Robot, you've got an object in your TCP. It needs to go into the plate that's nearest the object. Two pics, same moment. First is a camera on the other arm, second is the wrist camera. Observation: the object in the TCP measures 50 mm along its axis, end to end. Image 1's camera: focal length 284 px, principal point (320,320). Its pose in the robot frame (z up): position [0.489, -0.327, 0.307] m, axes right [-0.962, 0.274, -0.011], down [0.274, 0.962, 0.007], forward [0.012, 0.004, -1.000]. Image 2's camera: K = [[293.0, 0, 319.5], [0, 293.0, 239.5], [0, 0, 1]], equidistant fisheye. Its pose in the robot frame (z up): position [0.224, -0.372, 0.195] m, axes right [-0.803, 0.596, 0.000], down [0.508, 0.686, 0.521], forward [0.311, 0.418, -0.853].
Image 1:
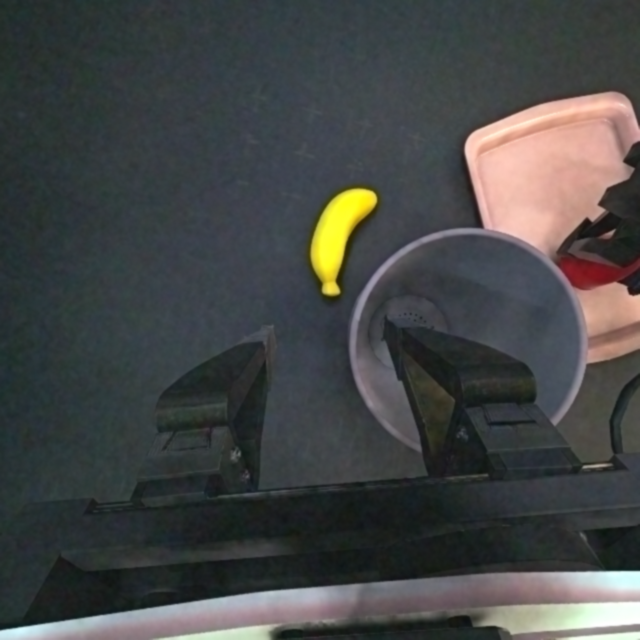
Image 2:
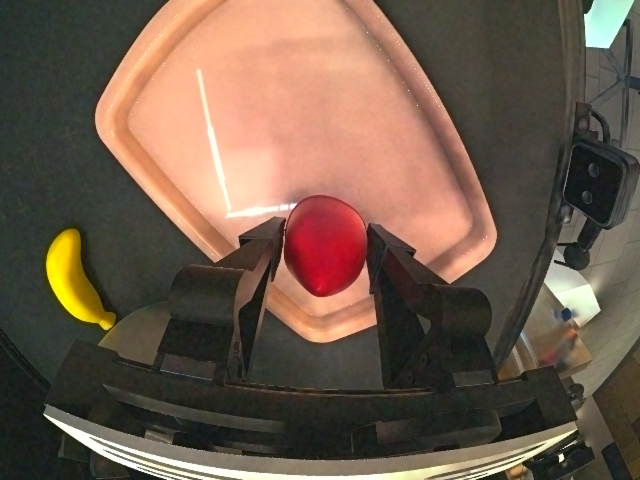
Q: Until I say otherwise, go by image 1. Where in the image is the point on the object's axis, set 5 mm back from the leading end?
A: (587,263)

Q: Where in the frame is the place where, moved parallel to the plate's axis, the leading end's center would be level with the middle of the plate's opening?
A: (575,266)

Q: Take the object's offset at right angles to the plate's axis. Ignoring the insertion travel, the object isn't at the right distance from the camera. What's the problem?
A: It's too close to the camera.

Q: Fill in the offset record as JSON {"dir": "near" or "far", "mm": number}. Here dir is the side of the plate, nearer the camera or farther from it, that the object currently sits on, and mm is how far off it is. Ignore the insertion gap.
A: {"dir": "near", "mm": 11.4}

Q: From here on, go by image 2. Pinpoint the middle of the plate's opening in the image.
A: (307,173)

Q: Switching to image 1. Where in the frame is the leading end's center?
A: (581,265)

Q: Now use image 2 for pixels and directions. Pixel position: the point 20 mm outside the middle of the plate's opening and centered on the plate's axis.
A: (305,188)

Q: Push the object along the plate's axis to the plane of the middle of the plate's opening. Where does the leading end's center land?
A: (323,228)

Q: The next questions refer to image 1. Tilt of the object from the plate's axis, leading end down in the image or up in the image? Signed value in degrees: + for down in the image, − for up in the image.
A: 5

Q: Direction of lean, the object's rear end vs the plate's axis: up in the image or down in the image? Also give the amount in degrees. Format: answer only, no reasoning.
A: up, 5°

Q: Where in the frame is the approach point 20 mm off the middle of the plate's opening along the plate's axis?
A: (602,222)

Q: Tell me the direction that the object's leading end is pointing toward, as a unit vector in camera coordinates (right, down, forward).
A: [-0.04, 0.10, 0.99]

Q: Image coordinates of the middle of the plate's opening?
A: (579,230)

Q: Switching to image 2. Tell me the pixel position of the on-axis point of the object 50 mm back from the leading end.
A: (327,289)

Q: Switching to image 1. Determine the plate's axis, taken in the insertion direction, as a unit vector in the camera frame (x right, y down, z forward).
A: [0.01, -0.01, 1.00]

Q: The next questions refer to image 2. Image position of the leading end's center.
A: (323,234)

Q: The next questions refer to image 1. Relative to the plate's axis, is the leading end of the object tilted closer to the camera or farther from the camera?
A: closer

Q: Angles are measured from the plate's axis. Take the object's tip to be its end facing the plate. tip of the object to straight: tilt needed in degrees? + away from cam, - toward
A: +4°

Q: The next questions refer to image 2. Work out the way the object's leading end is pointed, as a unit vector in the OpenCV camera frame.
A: [-0.01, -0.42, 0.91]

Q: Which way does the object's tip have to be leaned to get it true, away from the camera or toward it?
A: Toward
